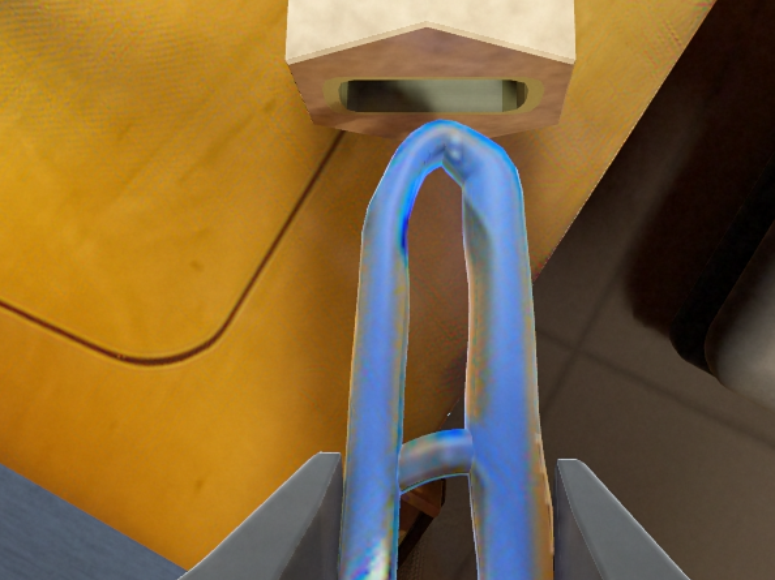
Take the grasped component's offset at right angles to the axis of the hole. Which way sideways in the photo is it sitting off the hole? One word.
right
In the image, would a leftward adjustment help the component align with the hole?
Yes
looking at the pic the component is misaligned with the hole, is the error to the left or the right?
to the right
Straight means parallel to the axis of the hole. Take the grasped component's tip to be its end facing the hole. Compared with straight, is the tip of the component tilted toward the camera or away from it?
The tip is tilted 3.8° away from the camera.
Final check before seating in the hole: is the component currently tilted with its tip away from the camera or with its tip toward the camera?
It is tilted with its tip 3.8° away from the camera.
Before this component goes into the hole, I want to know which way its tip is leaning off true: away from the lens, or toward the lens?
Away from the lens
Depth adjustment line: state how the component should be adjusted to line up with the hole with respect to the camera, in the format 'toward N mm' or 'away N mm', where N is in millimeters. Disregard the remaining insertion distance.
away 8.8 mm
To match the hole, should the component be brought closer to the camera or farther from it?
Farther
